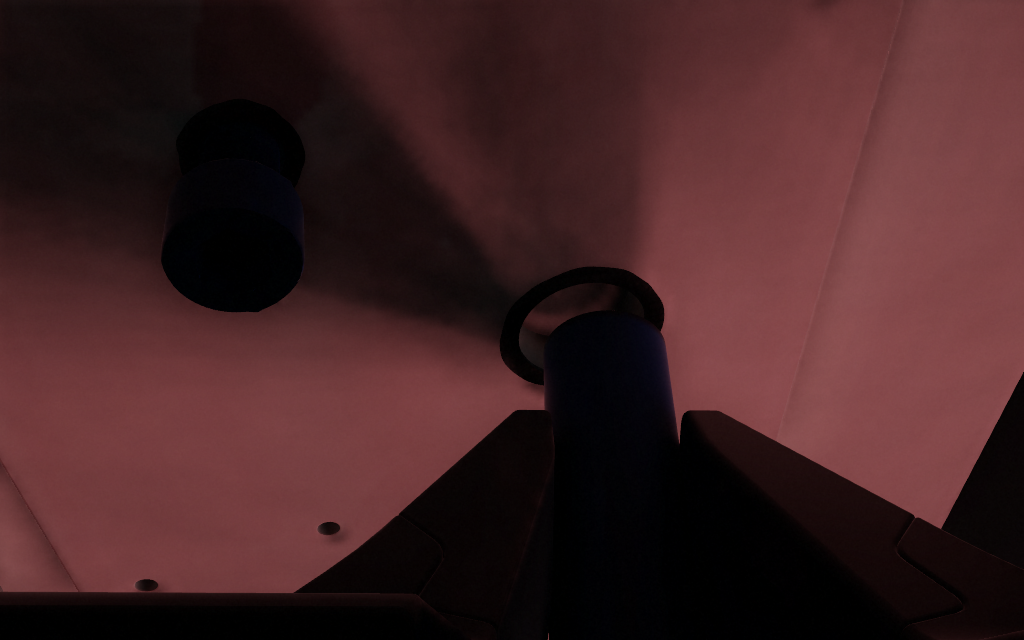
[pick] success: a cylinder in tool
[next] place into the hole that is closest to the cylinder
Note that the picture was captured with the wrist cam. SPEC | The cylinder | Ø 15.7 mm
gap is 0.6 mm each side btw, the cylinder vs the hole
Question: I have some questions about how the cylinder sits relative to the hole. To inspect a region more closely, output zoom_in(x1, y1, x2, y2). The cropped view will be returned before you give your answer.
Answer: zoom_in(420, 50, 1010, 640)
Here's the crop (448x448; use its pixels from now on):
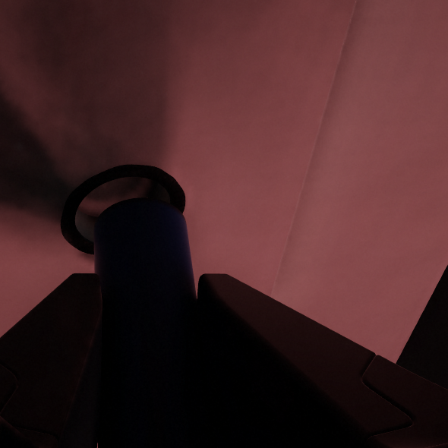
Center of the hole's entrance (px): [123, 214]
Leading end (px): [139, 227]
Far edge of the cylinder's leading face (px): [149, 256]
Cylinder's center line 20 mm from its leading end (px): [147, 326]
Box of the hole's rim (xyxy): [74, 176, 171, 247]
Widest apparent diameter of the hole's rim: 98 px
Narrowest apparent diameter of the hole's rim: 68 px
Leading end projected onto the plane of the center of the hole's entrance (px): [134, 211]
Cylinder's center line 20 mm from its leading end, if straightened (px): [171, 320]
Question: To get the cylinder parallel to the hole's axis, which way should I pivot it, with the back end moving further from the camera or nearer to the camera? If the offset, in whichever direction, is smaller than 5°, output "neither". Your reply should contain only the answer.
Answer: neither
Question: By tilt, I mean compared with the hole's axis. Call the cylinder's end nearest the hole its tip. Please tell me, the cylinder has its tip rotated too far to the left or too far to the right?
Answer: Too far to the right.
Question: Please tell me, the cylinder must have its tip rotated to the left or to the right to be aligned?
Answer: To the left.
